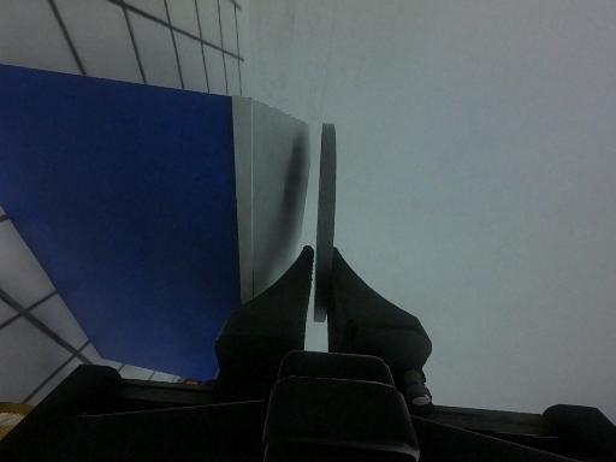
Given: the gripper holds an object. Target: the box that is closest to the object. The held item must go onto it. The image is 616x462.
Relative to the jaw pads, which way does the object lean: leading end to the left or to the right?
left

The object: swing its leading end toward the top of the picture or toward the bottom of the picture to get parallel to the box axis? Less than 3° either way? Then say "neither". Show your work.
Leading end at (317, 224)
10 mm back along its center line: (329, 224)
If it were straight, that would be at (329, 226)
The difference has a component of 1.5 px toward the top of the picture
At about 1.18 px/mm, that's 1.5 / 1.18 = 1.3 mm
Its back end leans asin(1.3 / 10) = 7° that way, so its leading end points toward the bottom of the picture
So: up

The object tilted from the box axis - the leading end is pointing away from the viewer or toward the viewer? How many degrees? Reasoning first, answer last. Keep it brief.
If it were straight, the object would be seen about 89° from end-on
It's seen about 90° from end-on
Its back end leans 90 - 89 = 1° away from the viewer, so its leading end points toward the viewer
So: 1° toward
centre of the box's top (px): (291, 231)
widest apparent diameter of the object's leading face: 198 px
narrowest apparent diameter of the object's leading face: 3 px
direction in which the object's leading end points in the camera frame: [-1.00, -0.05, 0.04]
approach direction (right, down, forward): [-0.98, -0.17, 0.05]
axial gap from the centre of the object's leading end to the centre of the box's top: 22.1 mm
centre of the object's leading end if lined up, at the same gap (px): (315, 235)
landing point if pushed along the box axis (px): (292, 220)
